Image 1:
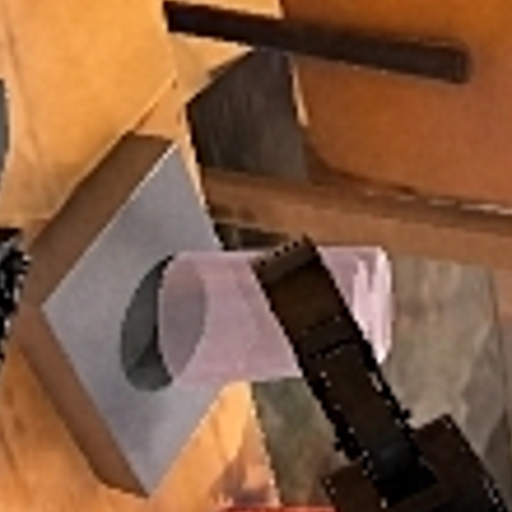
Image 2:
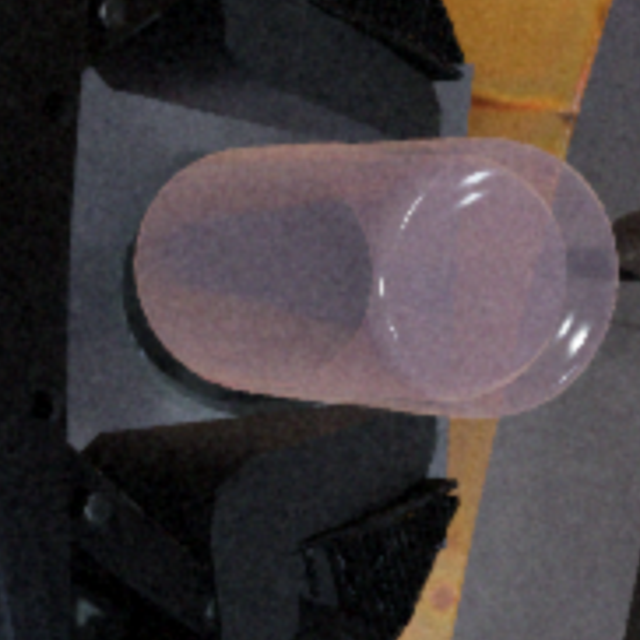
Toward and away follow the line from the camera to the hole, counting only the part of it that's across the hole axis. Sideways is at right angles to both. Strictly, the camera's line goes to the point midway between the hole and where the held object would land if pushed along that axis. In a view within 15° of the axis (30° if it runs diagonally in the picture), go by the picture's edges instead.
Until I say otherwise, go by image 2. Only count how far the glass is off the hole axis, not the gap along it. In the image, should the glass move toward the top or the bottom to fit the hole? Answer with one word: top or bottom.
bottom

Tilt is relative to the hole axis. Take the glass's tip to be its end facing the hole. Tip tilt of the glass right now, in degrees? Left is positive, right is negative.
+19.1°

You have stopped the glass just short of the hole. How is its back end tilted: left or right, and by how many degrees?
Right, 19.1°
